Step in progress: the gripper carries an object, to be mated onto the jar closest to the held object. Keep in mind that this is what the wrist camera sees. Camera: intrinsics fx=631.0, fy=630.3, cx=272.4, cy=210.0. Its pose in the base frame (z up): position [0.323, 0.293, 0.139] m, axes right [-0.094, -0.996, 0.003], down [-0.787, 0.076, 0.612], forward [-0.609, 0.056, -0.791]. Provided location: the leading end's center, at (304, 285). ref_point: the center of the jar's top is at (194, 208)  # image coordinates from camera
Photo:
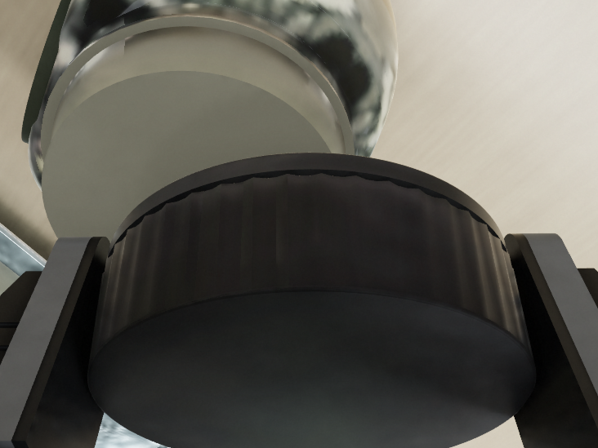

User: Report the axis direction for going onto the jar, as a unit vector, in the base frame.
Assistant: [0.00, 0.00, -1.00]

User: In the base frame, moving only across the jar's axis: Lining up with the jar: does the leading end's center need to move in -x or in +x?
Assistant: +x

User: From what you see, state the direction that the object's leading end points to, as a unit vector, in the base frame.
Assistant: [0.24, -0.04, -0.97]

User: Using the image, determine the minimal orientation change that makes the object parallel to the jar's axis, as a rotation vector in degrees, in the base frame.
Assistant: [2, 14, 0]

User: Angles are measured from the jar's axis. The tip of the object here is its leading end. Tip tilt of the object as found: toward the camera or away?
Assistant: As found, the tip is tilted 13.8° toward the camera.

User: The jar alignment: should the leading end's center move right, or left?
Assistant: left

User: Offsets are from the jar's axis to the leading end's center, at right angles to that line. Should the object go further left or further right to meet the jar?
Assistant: left

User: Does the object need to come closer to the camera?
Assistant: Yes.

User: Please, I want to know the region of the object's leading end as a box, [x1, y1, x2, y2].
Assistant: [107, 151, 507, 368]

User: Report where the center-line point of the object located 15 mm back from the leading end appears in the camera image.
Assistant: (306, 372)

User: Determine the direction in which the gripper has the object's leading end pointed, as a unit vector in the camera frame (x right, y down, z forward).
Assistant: [0.01, -0.78, 0.62]

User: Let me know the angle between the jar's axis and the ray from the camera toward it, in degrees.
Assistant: 38.1°

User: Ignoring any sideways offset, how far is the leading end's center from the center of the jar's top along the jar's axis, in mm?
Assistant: 18.3 mm

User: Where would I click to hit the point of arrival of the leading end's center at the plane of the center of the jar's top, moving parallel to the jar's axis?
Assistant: (300, 216)
